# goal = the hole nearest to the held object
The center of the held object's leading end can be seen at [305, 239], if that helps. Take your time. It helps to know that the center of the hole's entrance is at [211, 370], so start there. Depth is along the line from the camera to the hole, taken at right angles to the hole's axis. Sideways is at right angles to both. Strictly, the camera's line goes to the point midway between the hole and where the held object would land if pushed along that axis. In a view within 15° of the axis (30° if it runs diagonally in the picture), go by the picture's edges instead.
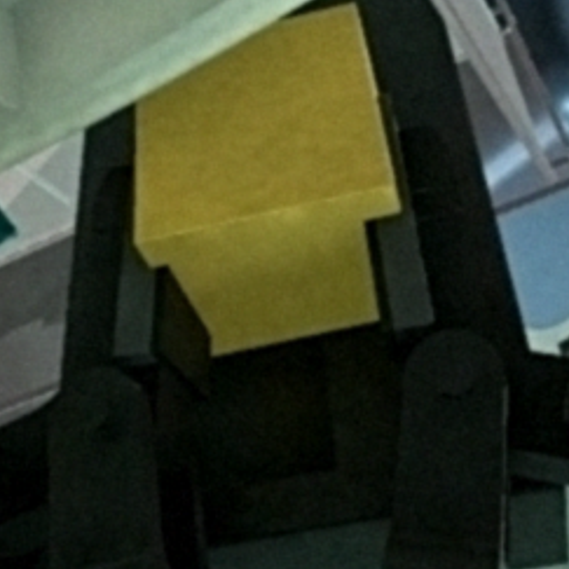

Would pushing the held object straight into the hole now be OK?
No. Move the held object 23.3 mm left and 11.3 mm toward the camera. Then guide it straight in.

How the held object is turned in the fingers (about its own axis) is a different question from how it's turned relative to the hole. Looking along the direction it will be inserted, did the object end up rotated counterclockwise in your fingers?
Yes

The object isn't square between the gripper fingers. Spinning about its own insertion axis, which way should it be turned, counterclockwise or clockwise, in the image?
clockwise

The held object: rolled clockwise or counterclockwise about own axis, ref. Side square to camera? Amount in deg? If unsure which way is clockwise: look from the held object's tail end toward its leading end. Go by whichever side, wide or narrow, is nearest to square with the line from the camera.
clockwise, 13°

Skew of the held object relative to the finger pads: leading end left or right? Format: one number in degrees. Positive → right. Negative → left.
1
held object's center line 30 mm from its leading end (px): [262, 134]
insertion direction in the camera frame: [0.19, 0.66, 0.73]
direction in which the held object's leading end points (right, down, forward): [0.19, 0.65, 0.73]
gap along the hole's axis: 2.5 mm
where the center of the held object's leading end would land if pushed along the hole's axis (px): [308, 247]
